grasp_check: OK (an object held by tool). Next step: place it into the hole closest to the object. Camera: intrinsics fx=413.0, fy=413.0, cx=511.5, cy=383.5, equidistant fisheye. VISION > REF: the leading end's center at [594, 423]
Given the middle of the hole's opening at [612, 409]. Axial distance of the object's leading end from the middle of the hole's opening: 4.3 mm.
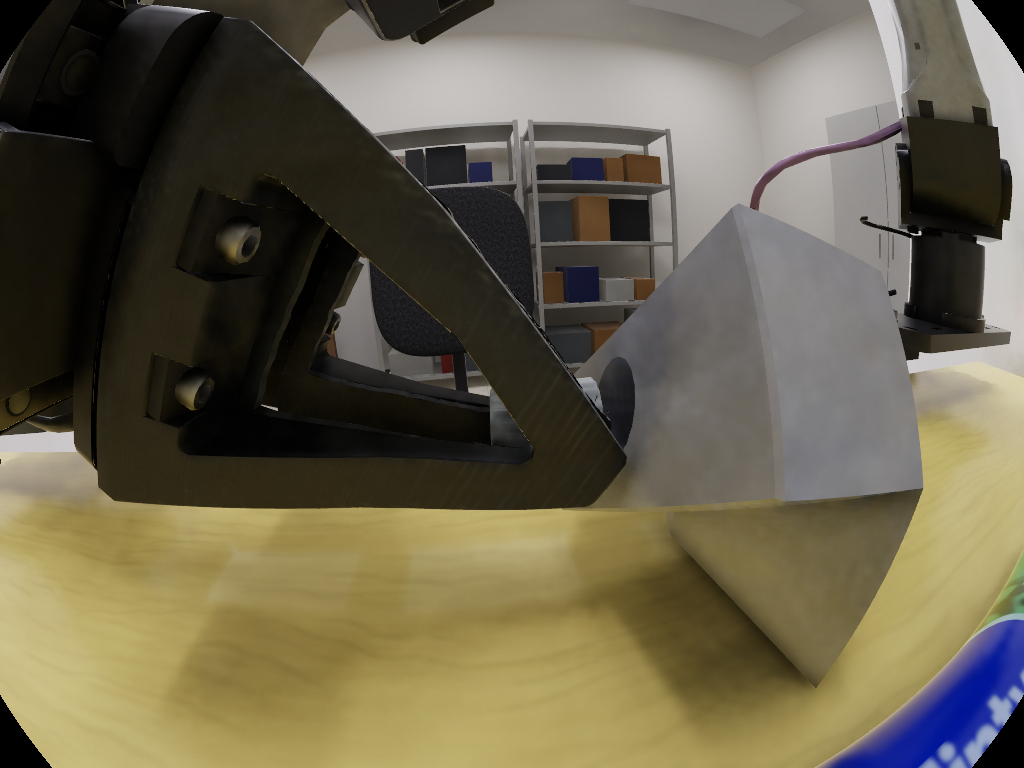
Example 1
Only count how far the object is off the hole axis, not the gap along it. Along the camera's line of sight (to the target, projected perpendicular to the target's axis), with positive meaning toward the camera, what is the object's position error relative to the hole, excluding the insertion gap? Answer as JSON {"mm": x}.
{"mm": 2.4}
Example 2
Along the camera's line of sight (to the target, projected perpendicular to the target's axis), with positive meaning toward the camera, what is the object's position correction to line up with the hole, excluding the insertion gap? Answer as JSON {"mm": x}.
{"mm": -2.4}
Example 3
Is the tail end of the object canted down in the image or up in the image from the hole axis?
down
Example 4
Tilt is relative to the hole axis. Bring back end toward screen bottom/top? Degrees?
Toward screen top, 8.2°
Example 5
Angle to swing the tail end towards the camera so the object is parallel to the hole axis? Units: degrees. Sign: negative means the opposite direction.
+6.9
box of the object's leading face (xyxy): [584, 377, 605, 470]
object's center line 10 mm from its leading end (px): [541, 426]
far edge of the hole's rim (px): [594, 408]
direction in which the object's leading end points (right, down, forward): [1.00, -0.04, 0.03]
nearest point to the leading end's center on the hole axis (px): [591, 406]
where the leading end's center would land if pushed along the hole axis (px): [615, 425]
